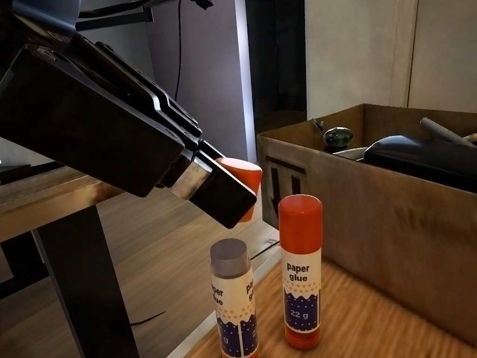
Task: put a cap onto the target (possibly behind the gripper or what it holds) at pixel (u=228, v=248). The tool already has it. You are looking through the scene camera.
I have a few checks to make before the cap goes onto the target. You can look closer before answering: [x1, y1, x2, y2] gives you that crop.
[160, 130, 330, 300]
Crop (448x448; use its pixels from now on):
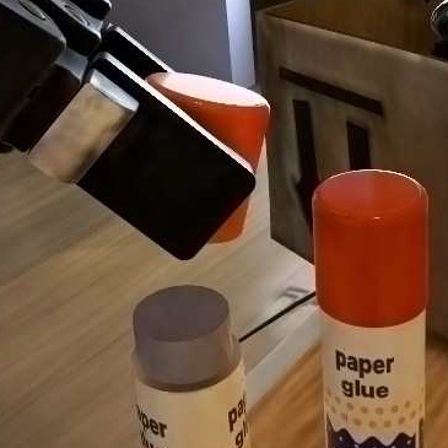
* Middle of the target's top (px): [180, 311]
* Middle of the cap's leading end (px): [179, 217]
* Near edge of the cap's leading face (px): [184, 244]
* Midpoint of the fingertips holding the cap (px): [218, 187]
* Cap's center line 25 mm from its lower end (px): [205, 102]
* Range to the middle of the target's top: 19.1 cm
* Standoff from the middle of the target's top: 23.5 mm
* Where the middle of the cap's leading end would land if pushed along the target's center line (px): [190, 313]
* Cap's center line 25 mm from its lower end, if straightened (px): [166, 104]

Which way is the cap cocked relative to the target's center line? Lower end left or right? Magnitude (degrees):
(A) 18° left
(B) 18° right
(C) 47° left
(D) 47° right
A

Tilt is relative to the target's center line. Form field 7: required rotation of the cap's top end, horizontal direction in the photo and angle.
Left, 18°

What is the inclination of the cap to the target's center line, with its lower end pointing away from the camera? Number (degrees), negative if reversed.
-5

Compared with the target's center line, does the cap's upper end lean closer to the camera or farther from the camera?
Farther

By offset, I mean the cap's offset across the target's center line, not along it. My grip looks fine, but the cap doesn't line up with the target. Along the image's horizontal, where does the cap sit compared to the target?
To the right of it.

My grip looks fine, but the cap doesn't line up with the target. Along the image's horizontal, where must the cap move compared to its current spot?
To the left of it.

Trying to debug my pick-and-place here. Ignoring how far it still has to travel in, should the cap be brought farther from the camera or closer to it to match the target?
Farther

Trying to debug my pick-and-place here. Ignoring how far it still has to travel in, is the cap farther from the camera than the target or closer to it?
Closer
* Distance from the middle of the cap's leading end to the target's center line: 2.4 mm
